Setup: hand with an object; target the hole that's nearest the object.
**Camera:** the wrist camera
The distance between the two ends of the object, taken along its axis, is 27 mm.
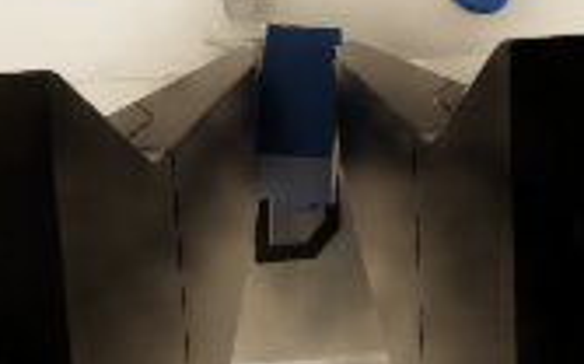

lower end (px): [304, 162]
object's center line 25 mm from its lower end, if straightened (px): [299, 95]
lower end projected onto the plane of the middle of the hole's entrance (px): [305, 177]
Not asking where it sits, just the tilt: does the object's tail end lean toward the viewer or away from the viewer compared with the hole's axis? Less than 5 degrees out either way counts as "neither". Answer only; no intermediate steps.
neither
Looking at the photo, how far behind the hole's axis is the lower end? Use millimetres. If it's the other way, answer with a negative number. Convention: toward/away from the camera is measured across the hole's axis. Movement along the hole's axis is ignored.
1.5
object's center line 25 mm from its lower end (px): [298, 92]
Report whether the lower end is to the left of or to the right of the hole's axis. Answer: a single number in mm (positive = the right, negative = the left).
2.0
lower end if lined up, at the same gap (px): [294, 173]
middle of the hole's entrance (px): [295, 187]
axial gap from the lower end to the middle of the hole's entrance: 6.4 mm
